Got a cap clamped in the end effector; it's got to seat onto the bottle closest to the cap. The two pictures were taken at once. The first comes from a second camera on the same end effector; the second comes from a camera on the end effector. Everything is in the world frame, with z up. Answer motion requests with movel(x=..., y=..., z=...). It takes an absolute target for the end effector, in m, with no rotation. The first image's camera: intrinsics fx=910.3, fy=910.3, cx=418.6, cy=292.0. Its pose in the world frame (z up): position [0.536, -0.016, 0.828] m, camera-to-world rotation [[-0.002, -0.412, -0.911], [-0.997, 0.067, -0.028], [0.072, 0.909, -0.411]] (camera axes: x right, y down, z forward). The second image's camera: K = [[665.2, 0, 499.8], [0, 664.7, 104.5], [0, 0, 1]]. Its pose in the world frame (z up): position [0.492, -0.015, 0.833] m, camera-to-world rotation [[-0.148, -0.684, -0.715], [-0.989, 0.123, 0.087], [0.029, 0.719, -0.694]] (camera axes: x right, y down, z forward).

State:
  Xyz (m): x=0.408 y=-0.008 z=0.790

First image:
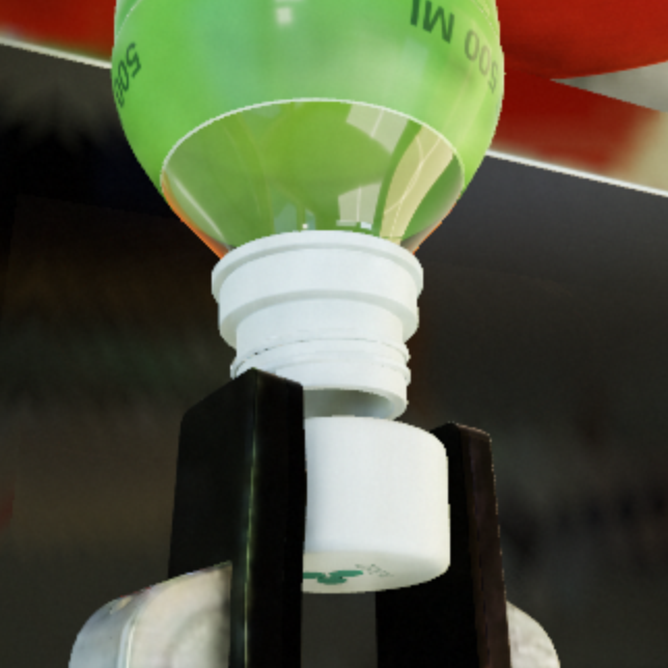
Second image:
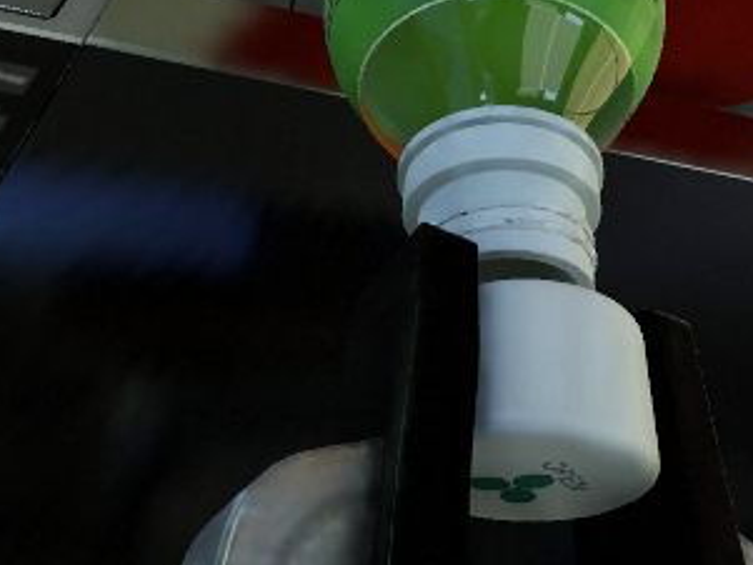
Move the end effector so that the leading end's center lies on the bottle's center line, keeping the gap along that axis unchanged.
movel(x=0.408, y=-0.005, z=0.790)
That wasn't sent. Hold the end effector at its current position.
movel(x=0.408, y=-0.008, z=0.790)
